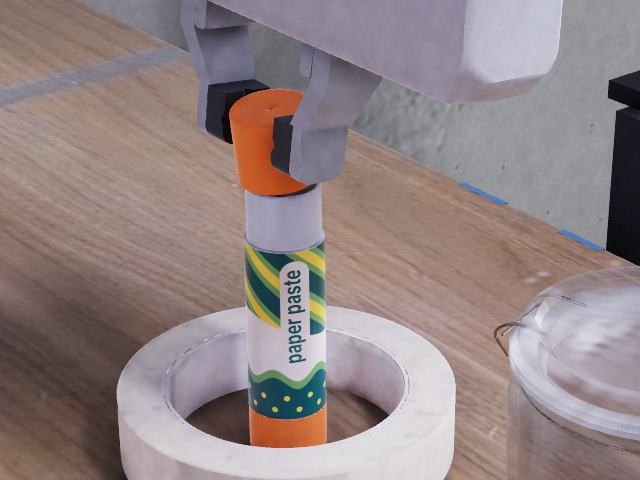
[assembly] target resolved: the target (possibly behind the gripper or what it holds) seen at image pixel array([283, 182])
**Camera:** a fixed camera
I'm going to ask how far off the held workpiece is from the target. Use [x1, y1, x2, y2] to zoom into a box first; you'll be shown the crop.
[180, 60, 360, 240]
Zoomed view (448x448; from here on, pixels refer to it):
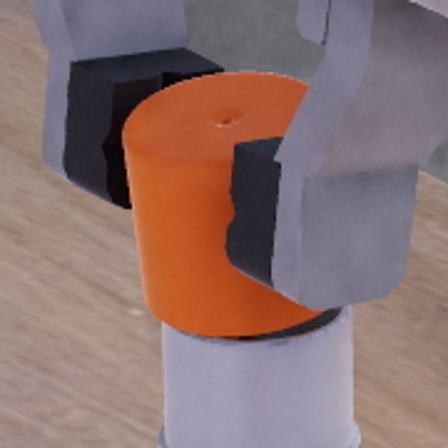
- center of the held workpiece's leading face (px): (247, 284)
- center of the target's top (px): (256, 304)
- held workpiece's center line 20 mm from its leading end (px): (229, 146)
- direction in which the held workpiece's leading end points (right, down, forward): [0.10, 0.85, 0.52]
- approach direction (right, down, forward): [0.01, 0.90, 0.44]
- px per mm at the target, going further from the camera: 3.2
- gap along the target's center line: 2.1 mm
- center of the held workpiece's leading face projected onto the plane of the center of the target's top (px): (247, 299)
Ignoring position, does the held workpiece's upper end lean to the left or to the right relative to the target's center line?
left
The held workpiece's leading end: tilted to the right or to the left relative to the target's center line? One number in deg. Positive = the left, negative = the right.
-5
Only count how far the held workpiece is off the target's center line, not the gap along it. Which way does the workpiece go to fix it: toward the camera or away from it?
Toward the camera, 1.6 mm.
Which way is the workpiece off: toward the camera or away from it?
Away from the camera, 1.6 mm.
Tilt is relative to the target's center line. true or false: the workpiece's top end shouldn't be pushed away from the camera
false
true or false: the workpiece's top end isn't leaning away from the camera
true
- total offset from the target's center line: 1.9 mm
